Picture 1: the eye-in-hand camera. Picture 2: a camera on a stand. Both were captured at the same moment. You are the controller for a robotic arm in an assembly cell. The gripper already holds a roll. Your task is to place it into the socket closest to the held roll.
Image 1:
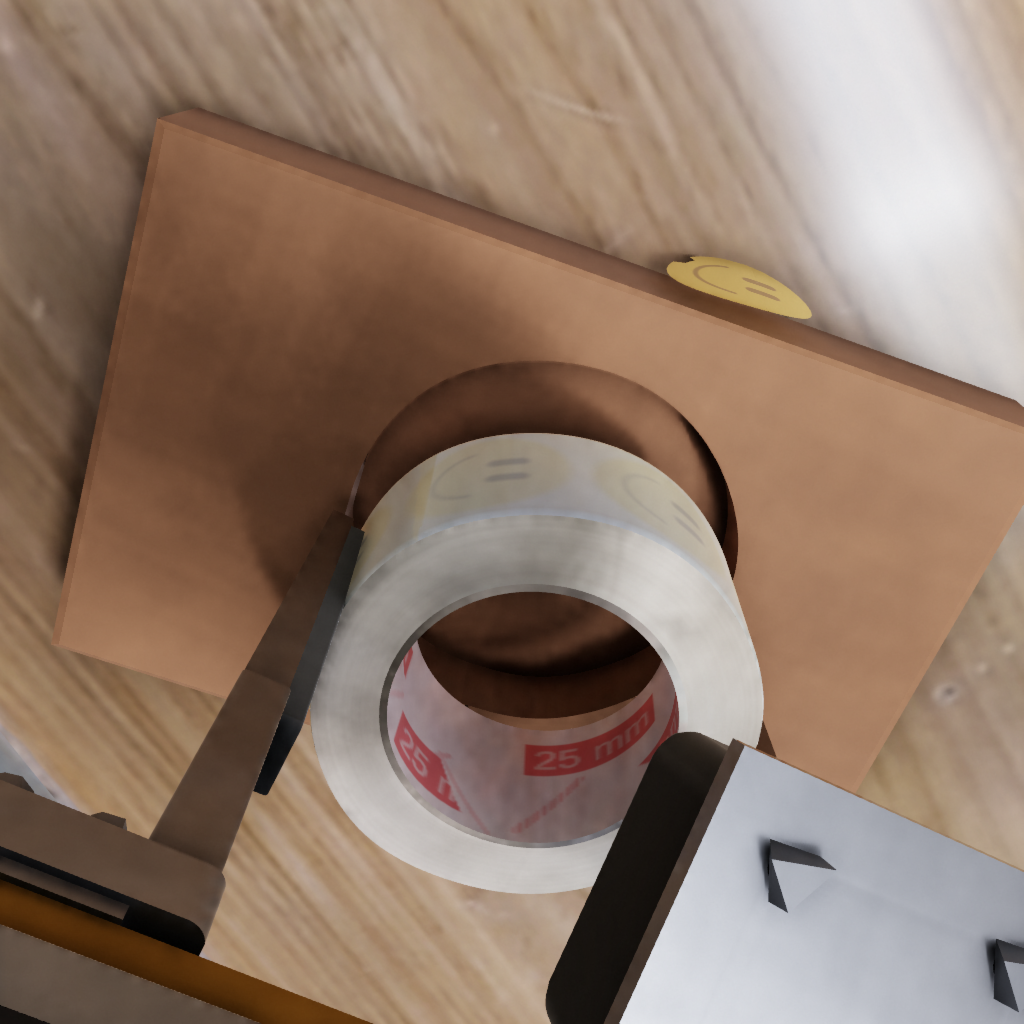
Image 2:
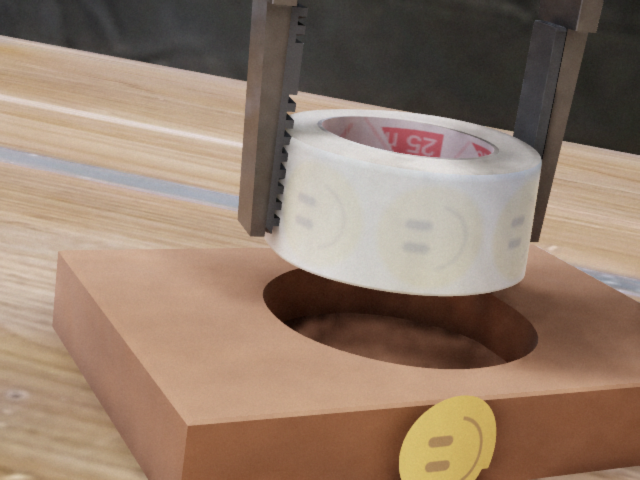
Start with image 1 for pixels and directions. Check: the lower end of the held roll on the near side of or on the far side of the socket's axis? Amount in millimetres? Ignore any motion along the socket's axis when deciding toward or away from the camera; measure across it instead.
5.2 mm to the far side
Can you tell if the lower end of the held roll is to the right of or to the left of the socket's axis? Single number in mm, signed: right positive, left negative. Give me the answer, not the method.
+0.4
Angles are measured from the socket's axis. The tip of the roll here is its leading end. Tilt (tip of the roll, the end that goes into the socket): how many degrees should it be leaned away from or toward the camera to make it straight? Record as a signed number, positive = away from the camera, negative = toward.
2°
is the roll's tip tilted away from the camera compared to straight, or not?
no
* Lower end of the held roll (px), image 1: [533, 615]
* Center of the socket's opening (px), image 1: [535, 551]
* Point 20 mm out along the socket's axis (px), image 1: [531, 604]
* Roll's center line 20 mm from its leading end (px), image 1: [530, 681]
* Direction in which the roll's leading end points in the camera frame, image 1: [0.04, -0.43, 0.90]
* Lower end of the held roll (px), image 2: [394, 252]
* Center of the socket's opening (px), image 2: [401, 310]
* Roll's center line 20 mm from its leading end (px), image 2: [405, 176]
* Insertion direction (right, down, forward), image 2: [-0.14, 0.95, 0.29]
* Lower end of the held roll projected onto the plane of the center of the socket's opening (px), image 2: [386, 304]
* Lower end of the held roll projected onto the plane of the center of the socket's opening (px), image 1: [535, 577]
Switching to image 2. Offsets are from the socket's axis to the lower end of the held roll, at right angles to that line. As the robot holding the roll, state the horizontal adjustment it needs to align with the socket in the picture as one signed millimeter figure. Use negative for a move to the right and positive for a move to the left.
-4.1 mm
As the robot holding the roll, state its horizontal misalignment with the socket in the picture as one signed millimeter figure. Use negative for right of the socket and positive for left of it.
+4.1 mm
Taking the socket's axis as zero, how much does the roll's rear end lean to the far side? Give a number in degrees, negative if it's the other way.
+1
